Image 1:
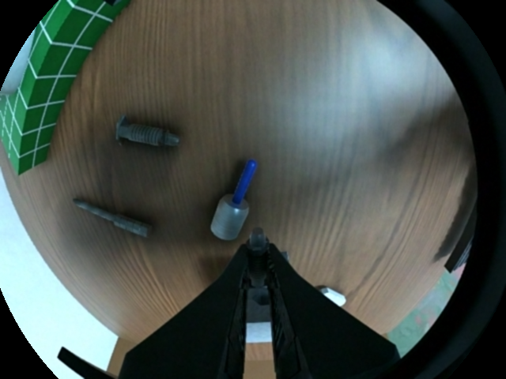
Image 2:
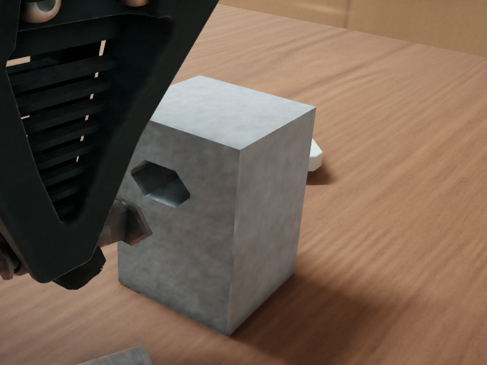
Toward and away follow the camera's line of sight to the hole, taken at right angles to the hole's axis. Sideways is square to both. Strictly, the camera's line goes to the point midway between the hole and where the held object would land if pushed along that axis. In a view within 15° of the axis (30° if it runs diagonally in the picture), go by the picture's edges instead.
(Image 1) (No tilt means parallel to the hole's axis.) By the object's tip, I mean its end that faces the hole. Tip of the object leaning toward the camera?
No
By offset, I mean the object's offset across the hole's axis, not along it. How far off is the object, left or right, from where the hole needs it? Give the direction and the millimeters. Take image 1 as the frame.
5.8 mm left
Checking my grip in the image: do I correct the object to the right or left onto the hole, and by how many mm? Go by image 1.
Right, 5.8 mm
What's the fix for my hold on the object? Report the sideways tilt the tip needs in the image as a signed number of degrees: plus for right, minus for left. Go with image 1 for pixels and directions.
4.3°
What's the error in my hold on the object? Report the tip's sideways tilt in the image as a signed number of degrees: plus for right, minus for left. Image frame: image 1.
-4.3°
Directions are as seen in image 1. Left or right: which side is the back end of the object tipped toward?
Right
